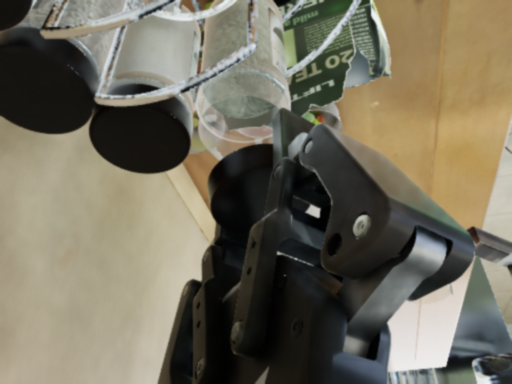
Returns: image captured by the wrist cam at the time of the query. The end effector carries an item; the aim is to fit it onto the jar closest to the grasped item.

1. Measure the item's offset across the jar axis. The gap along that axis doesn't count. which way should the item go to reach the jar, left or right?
left

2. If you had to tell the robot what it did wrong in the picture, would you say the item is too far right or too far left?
I'd say it's too far right.

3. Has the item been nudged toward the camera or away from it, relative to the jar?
Away from it

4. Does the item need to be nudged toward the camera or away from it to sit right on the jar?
Toward it

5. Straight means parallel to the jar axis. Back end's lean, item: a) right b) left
a

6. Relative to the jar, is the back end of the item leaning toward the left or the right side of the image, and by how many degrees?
Toward the right side, 10 degrees

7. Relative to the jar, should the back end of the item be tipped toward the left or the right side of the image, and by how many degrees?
Toward the left side, 10 degrees

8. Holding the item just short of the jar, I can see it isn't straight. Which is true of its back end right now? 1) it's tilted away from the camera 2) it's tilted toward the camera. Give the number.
2

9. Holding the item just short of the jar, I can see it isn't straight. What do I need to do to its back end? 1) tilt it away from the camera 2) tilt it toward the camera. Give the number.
1

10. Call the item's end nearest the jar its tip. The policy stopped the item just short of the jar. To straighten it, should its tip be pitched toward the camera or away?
Its tip should be pitched toward the camera.
